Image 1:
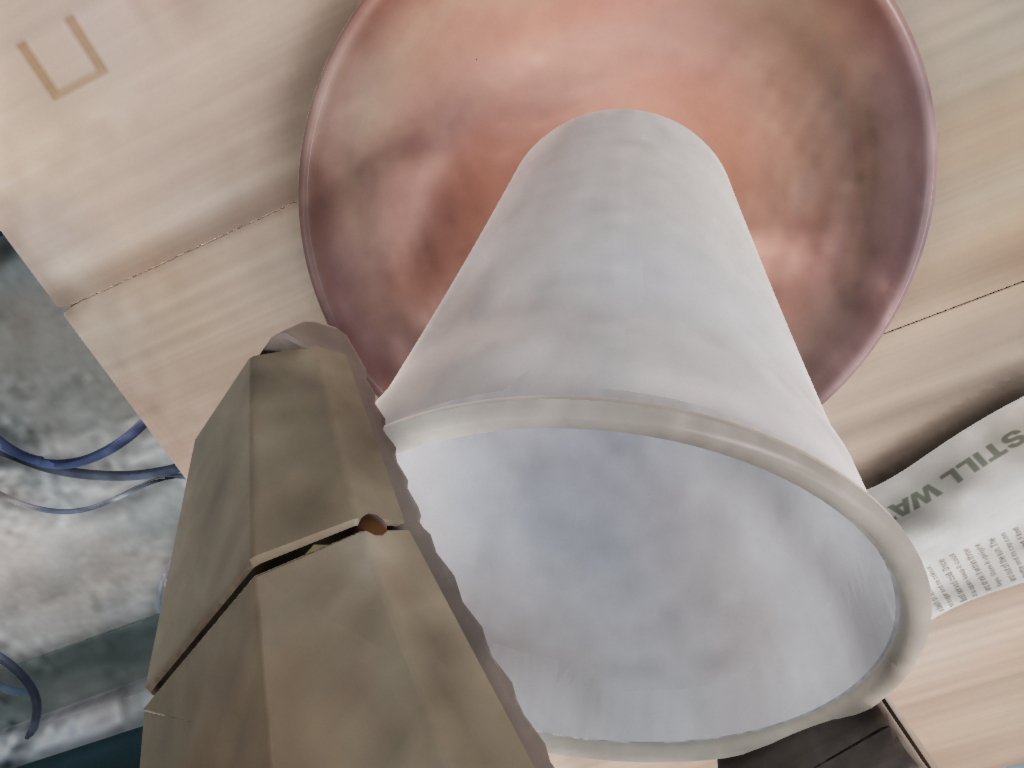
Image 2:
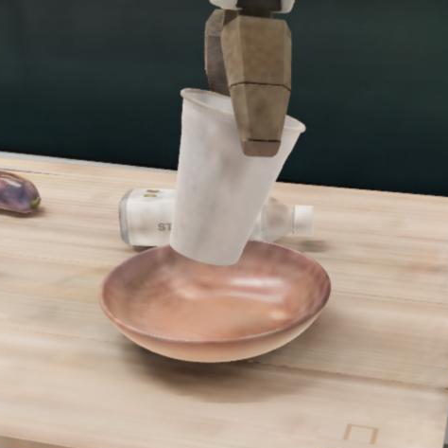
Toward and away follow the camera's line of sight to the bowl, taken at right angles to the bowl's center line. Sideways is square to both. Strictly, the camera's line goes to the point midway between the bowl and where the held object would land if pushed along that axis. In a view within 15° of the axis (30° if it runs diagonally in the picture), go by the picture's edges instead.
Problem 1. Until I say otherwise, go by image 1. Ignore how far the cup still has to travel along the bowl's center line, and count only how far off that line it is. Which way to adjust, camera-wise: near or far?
Far.
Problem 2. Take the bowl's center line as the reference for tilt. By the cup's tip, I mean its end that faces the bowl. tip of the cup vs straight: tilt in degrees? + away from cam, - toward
-12.0°
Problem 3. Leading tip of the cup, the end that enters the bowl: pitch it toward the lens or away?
Away
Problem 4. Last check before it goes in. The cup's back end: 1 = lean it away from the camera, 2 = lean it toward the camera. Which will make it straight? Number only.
2
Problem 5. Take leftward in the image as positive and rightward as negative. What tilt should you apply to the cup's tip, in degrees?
14.1°
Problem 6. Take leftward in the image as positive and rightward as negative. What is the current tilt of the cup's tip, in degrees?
-14.1°
